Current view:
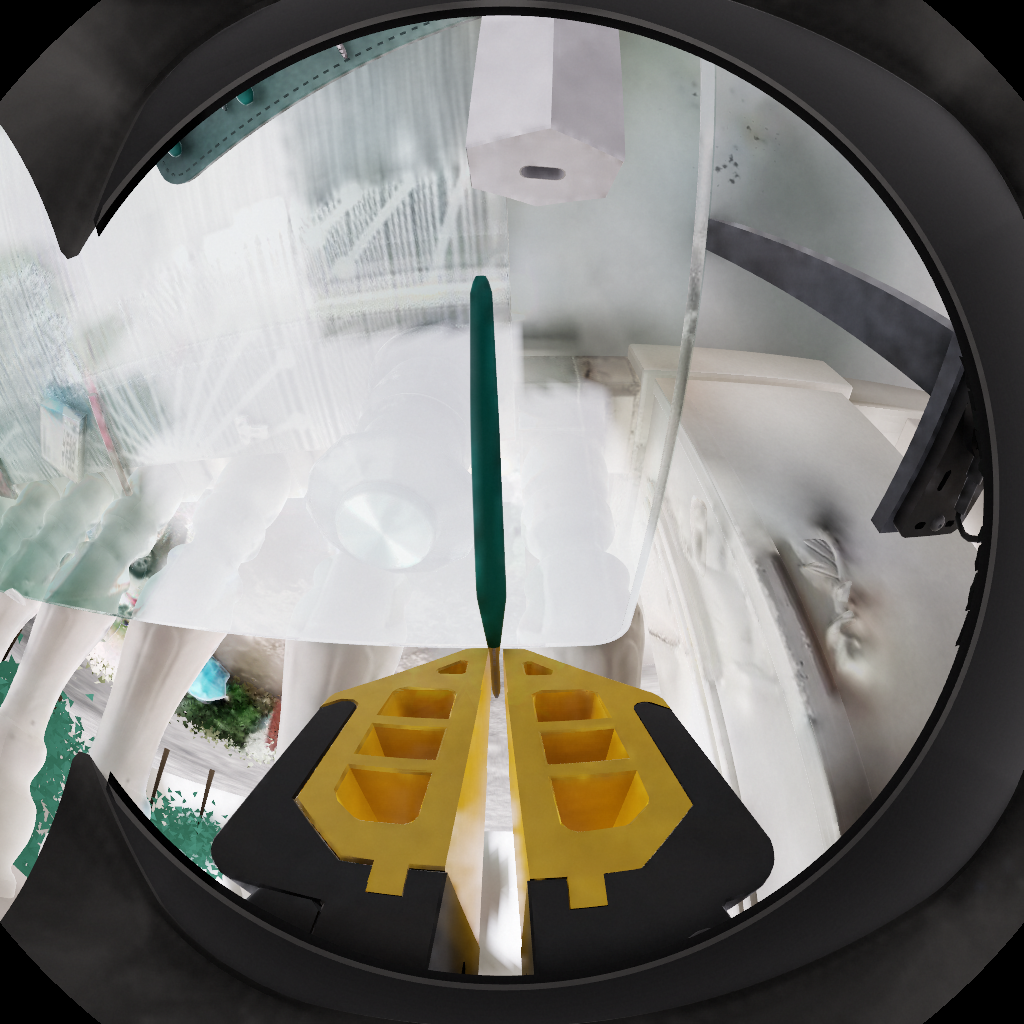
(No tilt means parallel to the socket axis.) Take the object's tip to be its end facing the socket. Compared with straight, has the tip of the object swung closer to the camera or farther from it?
closer
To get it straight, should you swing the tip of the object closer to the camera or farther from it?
farther
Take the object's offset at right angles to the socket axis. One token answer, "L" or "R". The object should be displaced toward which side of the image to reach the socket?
R
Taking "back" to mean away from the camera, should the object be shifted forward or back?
forward
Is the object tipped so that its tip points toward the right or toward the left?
Its tip points toward the left.
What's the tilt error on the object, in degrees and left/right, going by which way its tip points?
4° left
